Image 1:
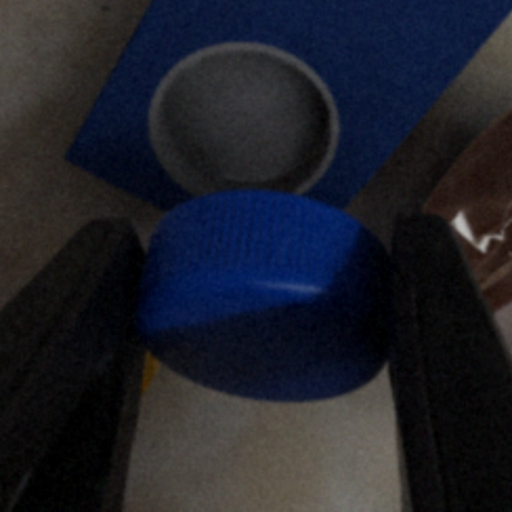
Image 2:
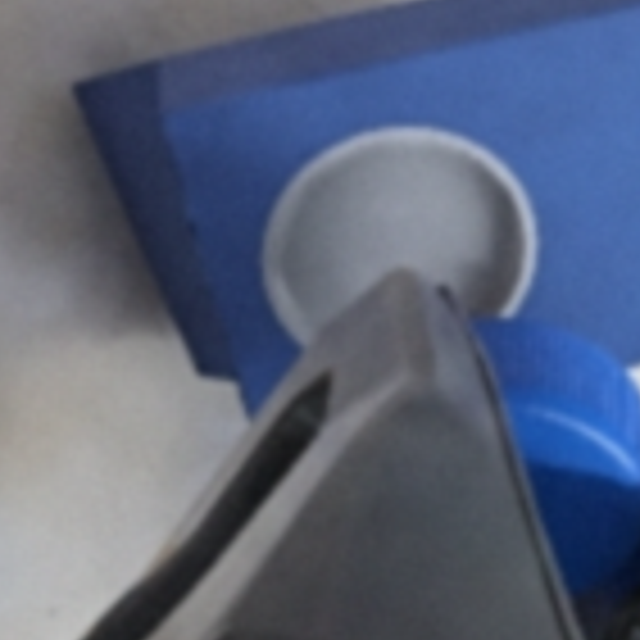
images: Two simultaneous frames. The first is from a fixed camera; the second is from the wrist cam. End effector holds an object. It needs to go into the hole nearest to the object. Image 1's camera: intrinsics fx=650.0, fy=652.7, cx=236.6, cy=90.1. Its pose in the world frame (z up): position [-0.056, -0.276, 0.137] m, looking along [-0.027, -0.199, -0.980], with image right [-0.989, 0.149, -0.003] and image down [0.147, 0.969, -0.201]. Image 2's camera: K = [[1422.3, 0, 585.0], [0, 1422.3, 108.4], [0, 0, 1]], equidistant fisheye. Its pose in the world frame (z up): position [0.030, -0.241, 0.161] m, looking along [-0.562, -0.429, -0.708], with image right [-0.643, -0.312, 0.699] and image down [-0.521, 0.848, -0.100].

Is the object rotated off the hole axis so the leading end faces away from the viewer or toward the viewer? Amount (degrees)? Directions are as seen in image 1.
toward, 17.1°

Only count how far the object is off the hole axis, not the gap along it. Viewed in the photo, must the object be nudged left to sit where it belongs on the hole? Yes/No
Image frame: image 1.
Yes

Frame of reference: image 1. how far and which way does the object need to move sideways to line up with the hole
5 mm left

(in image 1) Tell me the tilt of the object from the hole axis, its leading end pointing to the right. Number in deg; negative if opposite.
3.2

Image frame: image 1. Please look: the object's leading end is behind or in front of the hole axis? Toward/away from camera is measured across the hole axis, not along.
in front
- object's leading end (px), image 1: [268, 264]
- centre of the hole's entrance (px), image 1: [242, 131]
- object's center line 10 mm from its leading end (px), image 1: [258, 343]
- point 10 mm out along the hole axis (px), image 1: [239, 162]
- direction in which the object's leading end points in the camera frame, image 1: [0.14, -0.68, 0.72]
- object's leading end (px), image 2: [502, 435]
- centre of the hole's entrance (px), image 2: [401, 257]
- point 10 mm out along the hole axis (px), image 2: [414, 296]
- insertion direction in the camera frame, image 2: [-0.26, -0.34, 0.90]
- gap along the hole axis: 35 mm
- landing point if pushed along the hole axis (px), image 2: [440, 276]
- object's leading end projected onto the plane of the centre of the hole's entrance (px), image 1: [273, 123]

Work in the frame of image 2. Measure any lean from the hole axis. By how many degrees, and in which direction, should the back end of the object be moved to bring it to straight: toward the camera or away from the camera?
3.1°, toward the camera

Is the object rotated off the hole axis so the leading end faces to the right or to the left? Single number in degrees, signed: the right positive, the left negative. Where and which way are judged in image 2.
17.1

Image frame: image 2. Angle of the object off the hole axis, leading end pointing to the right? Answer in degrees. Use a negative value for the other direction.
17.1
